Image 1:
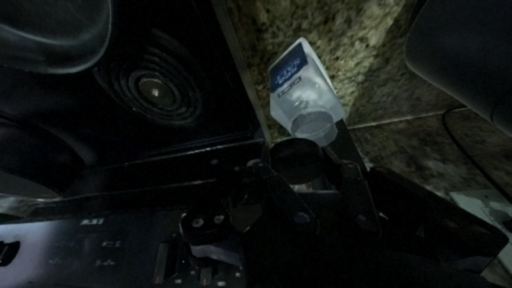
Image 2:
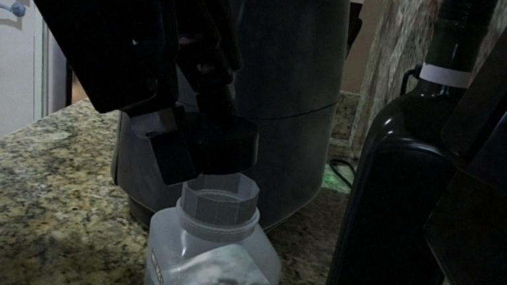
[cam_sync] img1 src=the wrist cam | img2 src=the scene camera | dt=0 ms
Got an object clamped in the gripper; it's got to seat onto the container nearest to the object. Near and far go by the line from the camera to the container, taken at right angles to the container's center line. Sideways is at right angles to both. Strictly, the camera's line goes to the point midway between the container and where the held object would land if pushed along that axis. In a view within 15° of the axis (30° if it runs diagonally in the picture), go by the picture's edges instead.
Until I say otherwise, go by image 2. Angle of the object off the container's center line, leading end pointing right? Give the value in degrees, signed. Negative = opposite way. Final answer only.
4
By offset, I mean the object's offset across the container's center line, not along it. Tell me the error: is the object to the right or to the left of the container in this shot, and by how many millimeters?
To the left, 10.6 millimeters
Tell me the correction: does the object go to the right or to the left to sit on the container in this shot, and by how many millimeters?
To the right, 10.6 millimeters
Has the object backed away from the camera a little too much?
No
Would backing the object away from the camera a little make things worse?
No
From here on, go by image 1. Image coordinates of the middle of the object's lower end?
[294, 156]
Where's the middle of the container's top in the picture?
[314, 136]
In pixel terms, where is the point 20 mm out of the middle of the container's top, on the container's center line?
[318, 150]
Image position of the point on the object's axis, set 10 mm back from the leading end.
[295, 163]
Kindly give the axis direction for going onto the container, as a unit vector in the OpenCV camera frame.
[0.03, -0.78, 0.62]
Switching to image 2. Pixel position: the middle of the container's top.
[221, 183]
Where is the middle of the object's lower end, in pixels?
[208, 156]
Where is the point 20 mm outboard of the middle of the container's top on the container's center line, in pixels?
[226, 155]
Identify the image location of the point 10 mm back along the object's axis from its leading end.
[209, 139]
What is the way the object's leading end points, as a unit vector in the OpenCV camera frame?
[-0.10, 0.94, 0.32]
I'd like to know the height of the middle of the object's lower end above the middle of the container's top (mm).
27.5
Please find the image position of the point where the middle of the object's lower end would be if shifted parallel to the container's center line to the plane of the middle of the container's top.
[202, 198]
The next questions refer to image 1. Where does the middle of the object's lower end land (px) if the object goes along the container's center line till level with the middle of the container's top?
[291, 136]
